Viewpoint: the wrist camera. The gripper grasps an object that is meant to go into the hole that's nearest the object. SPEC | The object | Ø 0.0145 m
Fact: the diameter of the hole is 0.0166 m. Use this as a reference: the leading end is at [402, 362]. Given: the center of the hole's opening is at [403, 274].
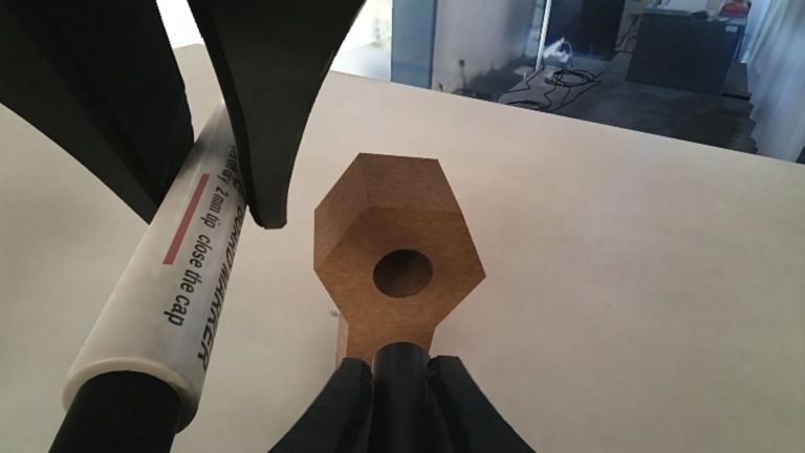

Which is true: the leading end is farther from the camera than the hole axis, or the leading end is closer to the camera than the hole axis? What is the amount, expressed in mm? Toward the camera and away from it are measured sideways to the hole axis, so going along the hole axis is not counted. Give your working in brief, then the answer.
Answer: Leading end at [402, 362], hole at [403, 274]
Gap along the axis ≈ 23.9 mm
Pushed straight in, it lands at [390, 299]
Its miss has a component of 21.8 px farther from the camera
Scale that way ≈ 2.8 px/mm
Offset = 21.8 / 2.8 = 7.8 mm
Final answer: farther, 7.8 mm
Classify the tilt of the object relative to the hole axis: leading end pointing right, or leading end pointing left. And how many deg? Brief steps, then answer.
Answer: Leading end at [402, 362]
20 mm back along its center line: [400, 434]
If it were straight, that would be at [415, 433]
The difference has a component of 14.1 px left
At about 4.75 px/mm, that's 14.1 / 4.75 = 3.0 mm
Its tail end leans asin(3.0 / 20) = 9° that way, so its leading end points right
Final answer: right, 9°
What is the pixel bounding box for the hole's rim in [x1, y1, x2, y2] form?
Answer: [372, 249, 432, 298]
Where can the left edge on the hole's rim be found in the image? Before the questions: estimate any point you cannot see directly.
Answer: [373, 280]
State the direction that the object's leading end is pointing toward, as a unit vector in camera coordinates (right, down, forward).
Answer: [0.01, -0.53, 0.85]
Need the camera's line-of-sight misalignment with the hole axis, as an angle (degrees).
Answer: 38°
